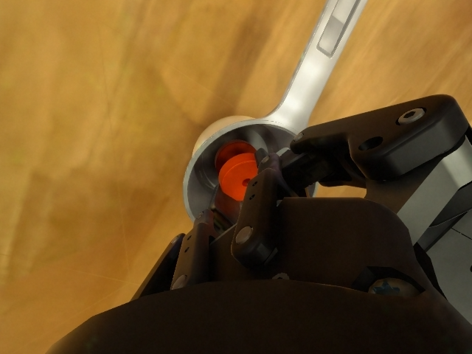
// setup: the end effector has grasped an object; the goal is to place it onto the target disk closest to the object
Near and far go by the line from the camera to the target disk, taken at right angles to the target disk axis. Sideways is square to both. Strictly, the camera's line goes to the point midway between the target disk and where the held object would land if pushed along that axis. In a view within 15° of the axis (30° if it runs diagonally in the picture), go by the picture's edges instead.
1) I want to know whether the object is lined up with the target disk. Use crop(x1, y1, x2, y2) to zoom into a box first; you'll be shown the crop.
crop(180, 120, 290, 230)
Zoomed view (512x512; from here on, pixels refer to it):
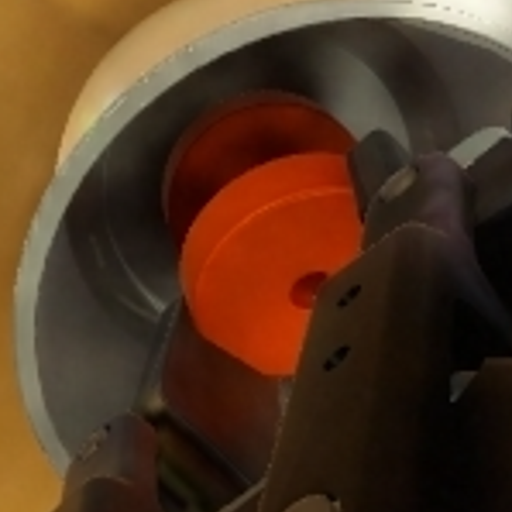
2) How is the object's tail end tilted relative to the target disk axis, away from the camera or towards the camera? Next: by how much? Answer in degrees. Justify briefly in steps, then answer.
Leading end at (293, 249)
10 mm back along its center line: (313, 290)
If it were straight, that would be at (308, 276)
The difference has a component of 16.1 px away from the camera
At about 5.87 px/mm, that's 16.1 / 5.87 = 2.7 mm
Its tail end leans asin(2.7 / 10) = 16° that way, so its leading end points towards the camera
Answer: Away, 16°
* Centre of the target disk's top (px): (273, 207)
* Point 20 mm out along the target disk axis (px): (300, 252)
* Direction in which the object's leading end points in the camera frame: [-0.28, -0.62, 0.73]
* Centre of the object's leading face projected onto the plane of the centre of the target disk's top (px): (269, 208)
